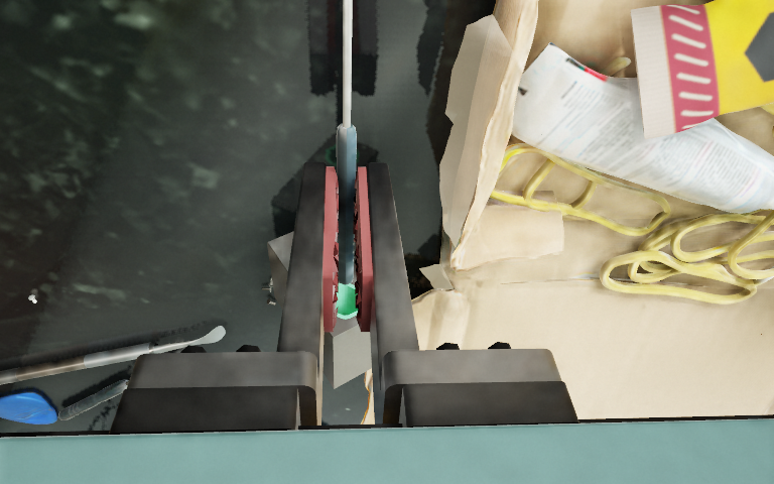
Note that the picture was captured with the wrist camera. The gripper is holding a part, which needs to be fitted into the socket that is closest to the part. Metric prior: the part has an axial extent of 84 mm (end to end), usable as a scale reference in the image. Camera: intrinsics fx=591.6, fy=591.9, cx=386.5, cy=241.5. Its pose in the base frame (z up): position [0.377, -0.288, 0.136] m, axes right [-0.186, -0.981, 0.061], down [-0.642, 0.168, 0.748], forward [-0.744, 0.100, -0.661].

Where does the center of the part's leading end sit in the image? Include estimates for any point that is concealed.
(345,281)
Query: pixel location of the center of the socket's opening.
(344,300)
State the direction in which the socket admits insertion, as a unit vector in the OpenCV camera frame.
[-0.06, 0.66, 0.75]
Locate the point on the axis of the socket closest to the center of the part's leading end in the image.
(344,285)
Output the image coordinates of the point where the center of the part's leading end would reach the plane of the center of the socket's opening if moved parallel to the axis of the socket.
(345,295)
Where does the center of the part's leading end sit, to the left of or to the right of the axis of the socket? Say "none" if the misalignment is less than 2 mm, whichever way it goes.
none
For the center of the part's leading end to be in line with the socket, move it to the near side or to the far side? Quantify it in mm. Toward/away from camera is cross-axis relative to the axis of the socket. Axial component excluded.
2 mm to the near side
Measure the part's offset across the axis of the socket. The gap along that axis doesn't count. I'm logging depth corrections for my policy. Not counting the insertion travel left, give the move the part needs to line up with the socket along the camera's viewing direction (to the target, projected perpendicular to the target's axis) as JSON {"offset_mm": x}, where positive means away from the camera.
{"offset_mm": -2}
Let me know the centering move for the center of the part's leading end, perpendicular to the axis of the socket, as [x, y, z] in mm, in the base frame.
[0.0, 0.1, 1.5]
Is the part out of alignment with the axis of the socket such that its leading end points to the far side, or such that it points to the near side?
Near side
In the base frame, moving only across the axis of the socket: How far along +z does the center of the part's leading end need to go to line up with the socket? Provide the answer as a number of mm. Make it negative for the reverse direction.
2
